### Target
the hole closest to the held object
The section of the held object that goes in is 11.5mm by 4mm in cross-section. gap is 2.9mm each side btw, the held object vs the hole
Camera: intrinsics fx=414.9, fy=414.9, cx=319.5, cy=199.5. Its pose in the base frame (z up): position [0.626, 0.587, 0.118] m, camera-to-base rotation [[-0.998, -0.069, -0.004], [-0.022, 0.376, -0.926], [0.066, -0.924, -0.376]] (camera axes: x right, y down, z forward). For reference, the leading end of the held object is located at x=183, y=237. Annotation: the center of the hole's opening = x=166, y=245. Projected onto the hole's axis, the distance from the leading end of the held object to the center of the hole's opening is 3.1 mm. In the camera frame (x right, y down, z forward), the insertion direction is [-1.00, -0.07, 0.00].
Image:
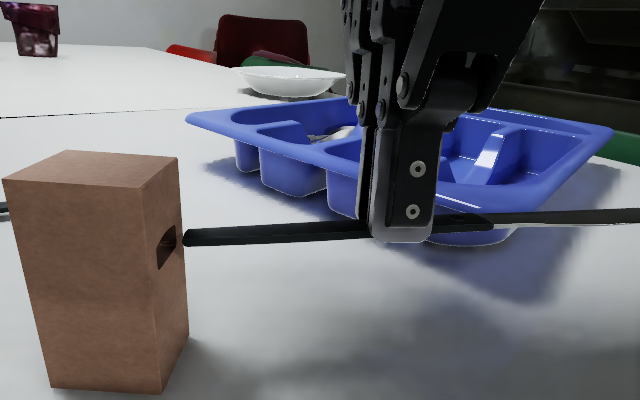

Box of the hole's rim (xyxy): [156, 225, 176, 269]
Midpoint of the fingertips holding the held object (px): x=390, y=228
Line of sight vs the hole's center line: 71°
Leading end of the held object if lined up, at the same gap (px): x=176, y=245
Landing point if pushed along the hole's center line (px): x=174, y=236
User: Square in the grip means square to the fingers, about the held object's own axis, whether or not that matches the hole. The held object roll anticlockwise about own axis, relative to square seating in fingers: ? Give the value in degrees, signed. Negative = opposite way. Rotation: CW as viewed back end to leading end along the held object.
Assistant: 2
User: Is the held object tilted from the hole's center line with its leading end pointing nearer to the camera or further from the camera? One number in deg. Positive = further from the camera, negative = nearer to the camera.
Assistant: -9
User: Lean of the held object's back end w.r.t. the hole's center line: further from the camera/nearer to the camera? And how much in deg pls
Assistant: 9° further
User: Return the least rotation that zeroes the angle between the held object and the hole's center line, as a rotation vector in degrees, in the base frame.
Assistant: [0, -2, -11]
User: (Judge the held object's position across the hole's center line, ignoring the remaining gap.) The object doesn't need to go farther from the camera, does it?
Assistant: No, it doesn't.
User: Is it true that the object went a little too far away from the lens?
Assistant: Yes
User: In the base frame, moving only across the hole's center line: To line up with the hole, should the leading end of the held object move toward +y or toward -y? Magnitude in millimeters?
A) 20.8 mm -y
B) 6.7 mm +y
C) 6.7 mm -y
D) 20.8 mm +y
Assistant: B
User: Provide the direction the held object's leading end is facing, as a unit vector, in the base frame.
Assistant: [0.98, 0.19, -0.04]
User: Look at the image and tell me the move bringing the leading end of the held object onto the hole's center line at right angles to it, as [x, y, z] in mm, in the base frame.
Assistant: [0.0, 6.7, 0.4]
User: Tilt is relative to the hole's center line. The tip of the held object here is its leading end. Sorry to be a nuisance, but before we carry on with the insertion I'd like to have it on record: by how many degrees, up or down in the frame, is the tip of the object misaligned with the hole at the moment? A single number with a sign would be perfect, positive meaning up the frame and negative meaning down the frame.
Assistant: -7°
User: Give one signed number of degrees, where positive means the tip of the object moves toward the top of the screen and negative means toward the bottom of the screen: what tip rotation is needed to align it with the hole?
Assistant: 7
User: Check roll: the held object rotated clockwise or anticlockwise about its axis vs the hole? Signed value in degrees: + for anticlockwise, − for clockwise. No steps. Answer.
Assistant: -6
